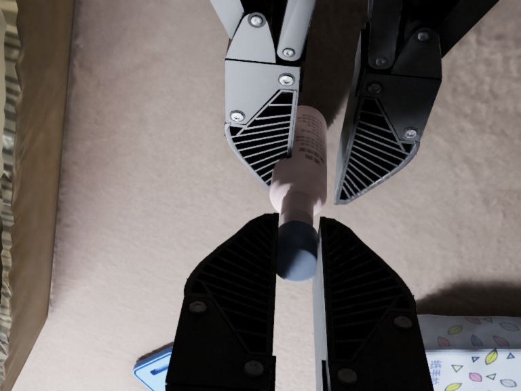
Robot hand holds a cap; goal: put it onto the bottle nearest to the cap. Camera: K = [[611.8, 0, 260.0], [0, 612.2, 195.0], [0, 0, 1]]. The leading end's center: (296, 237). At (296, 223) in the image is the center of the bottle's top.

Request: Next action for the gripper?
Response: Shift the cap 3.8 mm toward the viewer. Then slide it straight on.
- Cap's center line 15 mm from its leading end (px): (296, 265)
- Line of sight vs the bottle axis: 36°
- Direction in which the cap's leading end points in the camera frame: [0.05, -0.54, 0.84]
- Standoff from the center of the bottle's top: 2.9 mm
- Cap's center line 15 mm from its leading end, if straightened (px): (294, 265)
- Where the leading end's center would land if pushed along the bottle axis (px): (296, 232)
